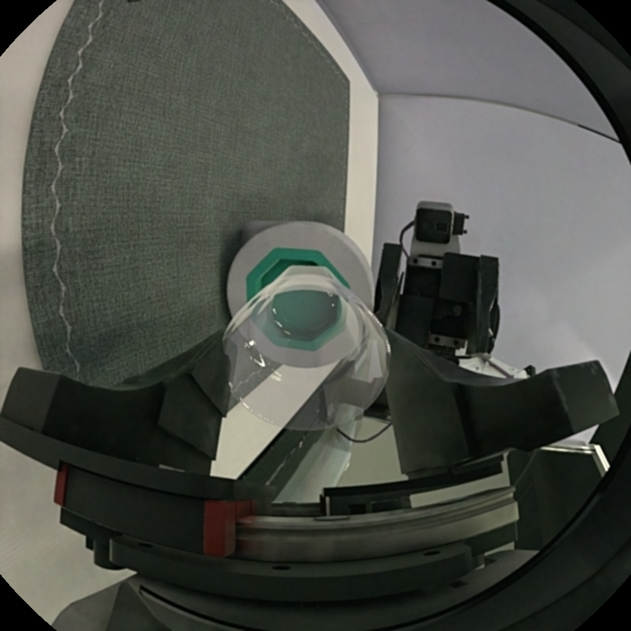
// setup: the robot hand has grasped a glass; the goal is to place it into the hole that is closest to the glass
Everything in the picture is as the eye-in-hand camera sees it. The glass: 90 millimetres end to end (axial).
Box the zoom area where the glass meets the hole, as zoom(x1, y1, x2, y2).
zoom(220, 240, 440, 460)
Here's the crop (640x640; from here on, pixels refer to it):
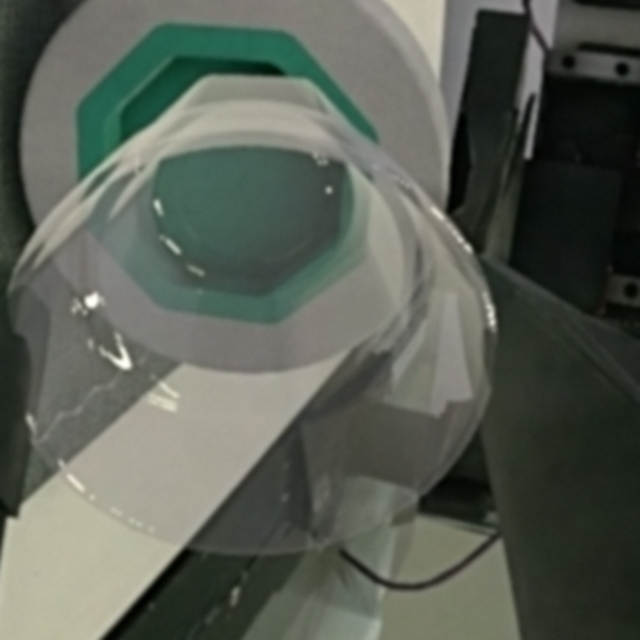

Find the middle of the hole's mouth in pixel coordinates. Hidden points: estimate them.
x=219, y=180

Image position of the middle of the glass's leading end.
x=253, y=191

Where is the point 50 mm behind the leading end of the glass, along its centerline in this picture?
x=250, y=274

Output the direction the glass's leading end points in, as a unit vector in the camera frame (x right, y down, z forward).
[-0.02, -0.37, 0.93]

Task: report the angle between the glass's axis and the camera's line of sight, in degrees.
20°

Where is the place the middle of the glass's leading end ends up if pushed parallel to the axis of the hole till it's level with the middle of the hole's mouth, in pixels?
x=258, y=183

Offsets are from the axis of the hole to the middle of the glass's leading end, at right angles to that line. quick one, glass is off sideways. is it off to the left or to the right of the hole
to the right

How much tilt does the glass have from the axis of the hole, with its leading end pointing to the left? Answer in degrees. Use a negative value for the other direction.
+13

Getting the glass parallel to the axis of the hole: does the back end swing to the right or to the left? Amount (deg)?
left, 13°

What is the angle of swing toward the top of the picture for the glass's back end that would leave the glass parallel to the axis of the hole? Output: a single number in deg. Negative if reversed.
0
